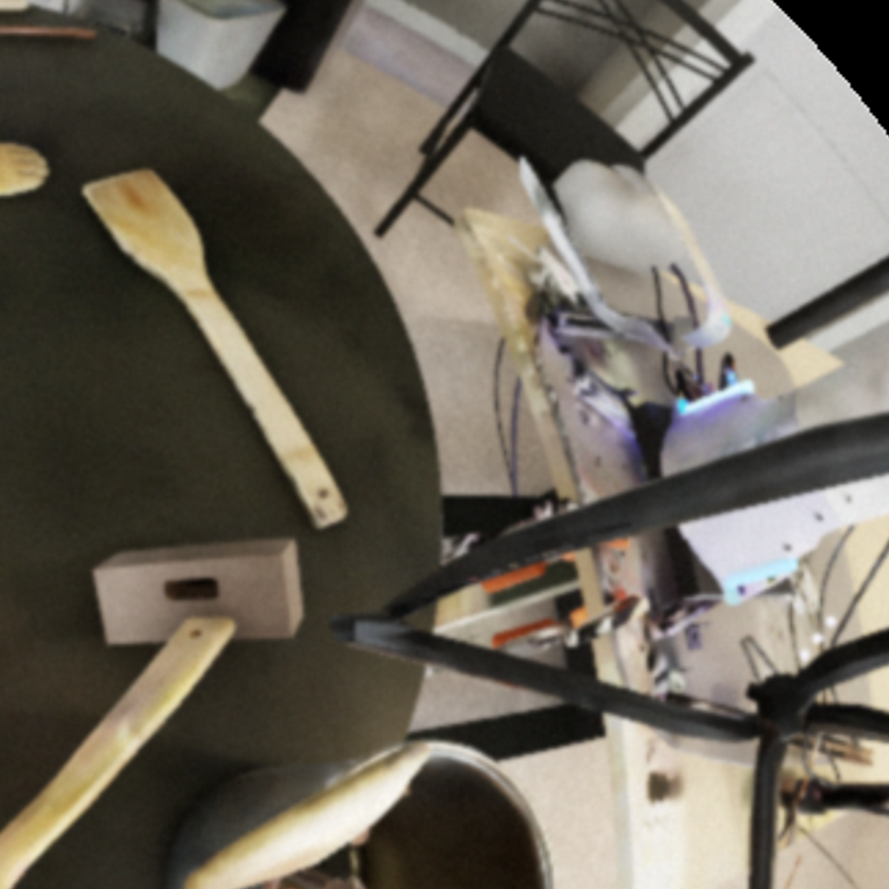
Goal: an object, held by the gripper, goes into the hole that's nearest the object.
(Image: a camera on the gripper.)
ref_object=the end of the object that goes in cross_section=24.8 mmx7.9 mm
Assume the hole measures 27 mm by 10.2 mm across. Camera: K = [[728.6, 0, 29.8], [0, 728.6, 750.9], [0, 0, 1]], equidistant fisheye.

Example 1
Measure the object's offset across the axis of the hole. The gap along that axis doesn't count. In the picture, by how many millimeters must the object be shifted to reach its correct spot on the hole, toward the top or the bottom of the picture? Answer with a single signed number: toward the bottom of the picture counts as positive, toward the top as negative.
-12.9 mm
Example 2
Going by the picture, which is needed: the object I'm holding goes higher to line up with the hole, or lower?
higher
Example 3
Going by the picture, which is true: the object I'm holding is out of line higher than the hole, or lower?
lower
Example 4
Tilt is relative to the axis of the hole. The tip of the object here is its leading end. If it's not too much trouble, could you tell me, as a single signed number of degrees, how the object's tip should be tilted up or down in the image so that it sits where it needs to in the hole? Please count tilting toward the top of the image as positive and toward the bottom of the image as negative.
-12°
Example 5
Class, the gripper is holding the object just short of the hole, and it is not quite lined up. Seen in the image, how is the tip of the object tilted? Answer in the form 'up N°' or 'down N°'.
up 12°
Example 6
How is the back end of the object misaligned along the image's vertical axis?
Tilted down
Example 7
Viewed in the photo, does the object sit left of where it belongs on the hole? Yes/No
No
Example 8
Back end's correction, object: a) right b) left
a
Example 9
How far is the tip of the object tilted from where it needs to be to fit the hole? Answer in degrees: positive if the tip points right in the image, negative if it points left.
+8°
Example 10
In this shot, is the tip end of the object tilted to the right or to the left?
It's tilted to the right.
